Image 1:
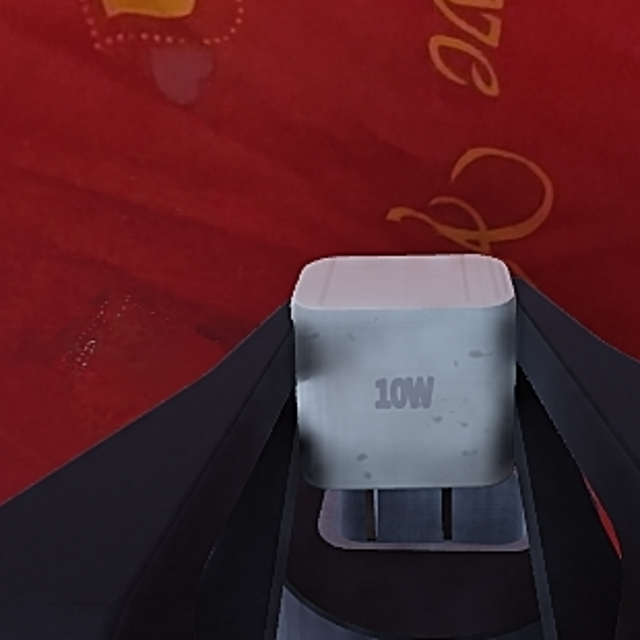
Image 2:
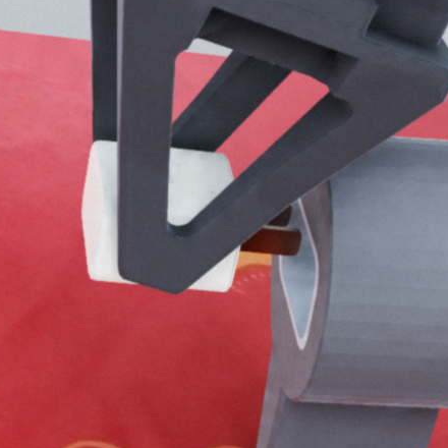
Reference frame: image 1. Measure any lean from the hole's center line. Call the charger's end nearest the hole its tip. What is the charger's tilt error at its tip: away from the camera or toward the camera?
The tip is off by 3° away from the camera.

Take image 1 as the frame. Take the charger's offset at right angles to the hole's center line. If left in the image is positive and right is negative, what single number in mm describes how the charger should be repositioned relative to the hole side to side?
-4 mm

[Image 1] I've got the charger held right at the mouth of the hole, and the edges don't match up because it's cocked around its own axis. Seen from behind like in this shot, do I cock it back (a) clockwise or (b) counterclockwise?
a

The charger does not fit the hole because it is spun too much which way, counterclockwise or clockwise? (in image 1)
counterclockwise

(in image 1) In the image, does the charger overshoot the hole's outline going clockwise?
No.

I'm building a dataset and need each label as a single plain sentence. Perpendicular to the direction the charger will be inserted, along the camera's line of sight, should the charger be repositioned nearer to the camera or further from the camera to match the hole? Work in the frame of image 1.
It should be repositioned further from the camera.
